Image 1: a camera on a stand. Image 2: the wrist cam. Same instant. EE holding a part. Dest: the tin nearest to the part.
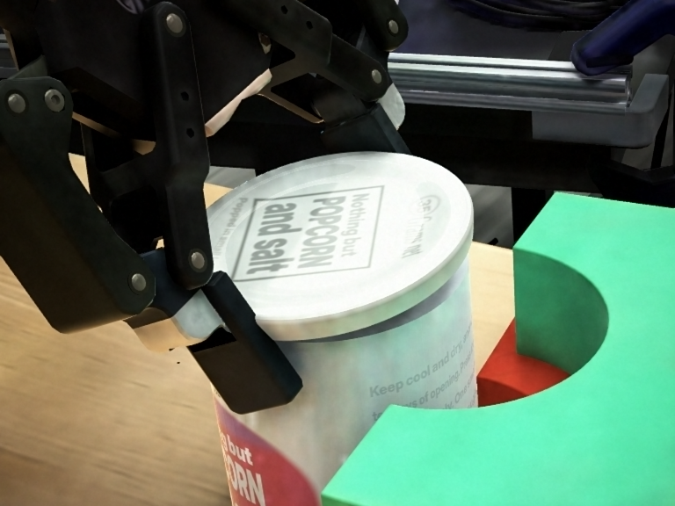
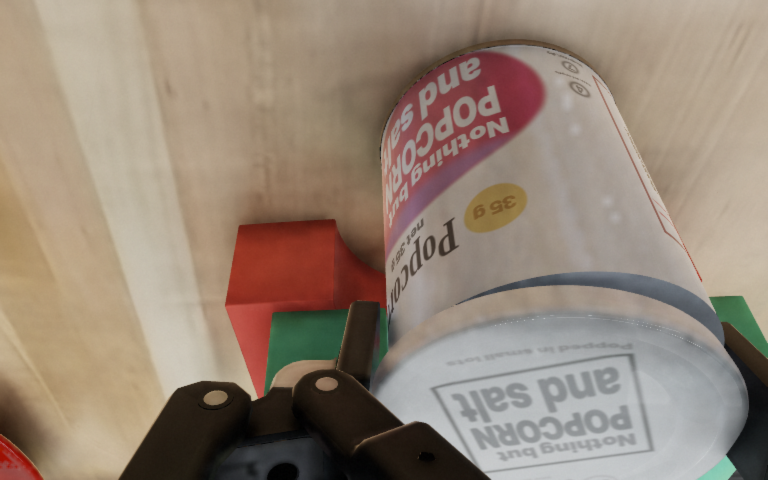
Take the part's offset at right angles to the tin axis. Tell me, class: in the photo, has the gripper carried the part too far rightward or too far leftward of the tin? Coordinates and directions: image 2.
It has carried it too far leftward.
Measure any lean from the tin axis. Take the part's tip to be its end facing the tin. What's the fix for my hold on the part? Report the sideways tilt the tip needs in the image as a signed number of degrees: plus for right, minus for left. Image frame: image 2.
-4°
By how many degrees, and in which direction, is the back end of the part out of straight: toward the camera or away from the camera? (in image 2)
5°, toward the camera
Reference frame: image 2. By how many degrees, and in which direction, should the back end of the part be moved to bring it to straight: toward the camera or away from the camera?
5°, away from the camera
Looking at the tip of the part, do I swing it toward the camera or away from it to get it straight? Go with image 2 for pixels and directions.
Toward
